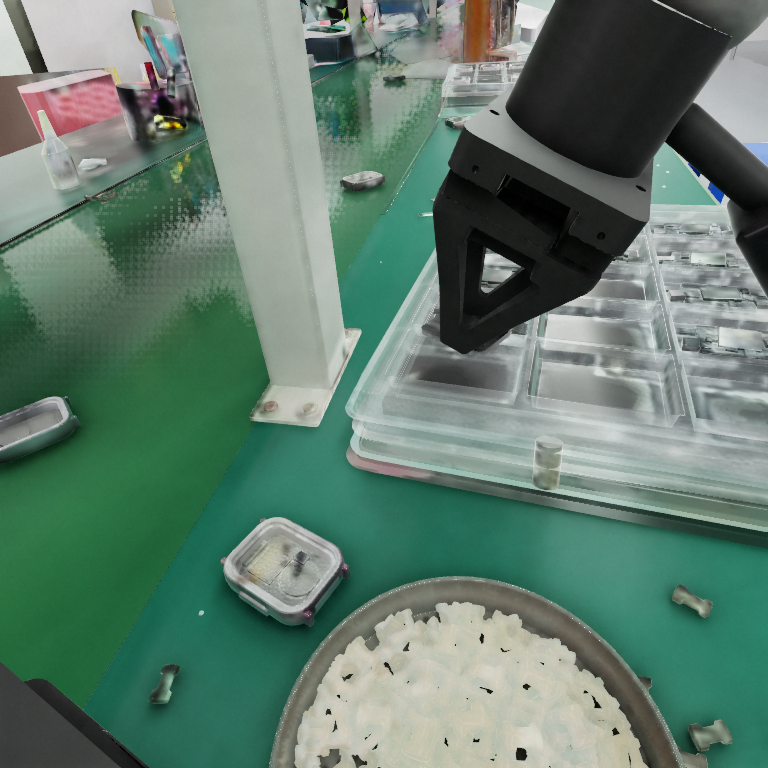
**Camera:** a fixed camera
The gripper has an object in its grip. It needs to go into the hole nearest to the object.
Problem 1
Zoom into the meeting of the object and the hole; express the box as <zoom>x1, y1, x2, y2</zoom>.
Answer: <zoom>310, 220, 560, 470</zoom>
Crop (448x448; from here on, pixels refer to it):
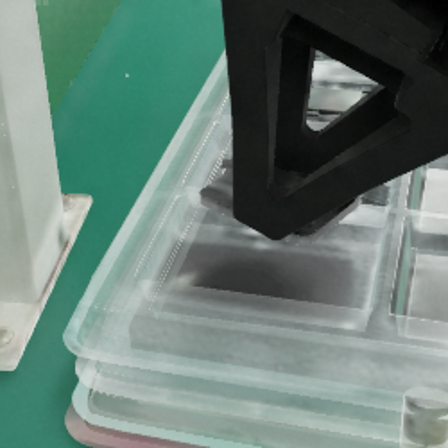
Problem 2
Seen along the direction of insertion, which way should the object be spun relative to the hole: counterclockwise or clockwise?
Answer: It should be spun counterclockwise.
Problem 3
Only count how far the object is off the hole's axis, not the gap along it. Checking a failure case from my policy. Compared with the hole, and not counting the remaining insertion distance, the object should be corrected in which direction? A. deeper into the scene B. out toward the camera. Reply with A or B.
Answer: B
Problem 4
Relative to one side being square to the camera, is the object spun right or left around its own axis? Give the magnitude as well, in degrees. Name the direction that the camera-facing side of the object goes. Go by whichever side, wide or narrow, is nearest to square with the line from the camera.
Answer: left, 33 degrees
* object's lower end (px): [278, 202]
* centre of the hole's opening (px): [266, 246]
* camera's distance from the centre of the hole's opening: 27.0 cm
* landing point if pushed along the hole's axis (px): [278, 230]
